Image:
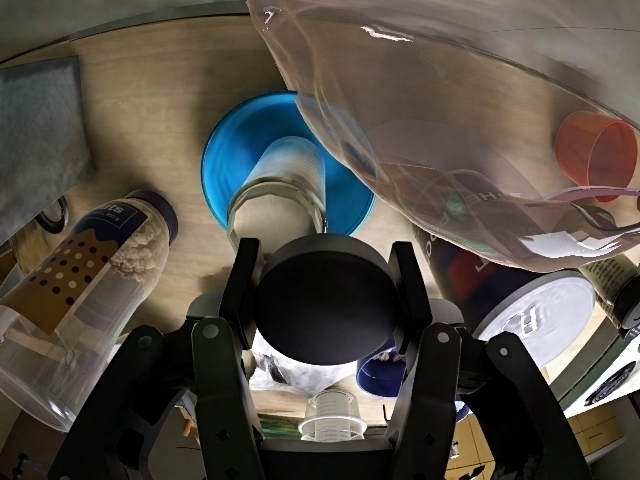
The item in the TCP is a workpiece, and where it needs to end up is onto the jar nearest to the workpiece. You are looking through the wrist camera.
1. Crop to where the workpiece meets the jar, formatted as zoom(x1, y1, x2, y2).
zoom(170, 100, 490, 420)
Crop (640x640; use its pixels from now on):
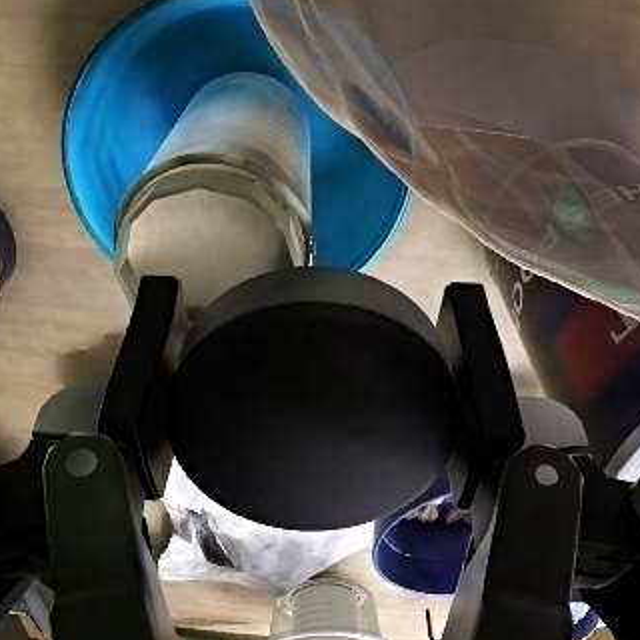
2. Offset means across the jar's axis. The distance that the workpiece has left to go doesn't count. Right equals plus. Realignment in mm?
-25 mm
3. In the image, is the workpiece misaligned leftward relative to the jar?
No
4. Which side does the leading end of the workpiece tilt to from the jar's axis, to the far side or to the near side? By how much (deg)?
Far side, 7 deg
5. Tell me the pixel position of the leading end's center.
(312, 391)
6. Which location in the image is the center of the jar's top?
(205, 271)
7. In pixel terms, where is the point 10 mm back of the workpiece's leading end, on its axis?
(313, 425)
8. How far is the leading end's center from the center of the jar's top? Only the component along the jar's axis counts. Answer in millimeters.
36 mm
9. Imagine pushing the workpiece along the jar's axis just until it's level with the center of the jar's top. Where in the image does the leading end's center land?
(312, 286)
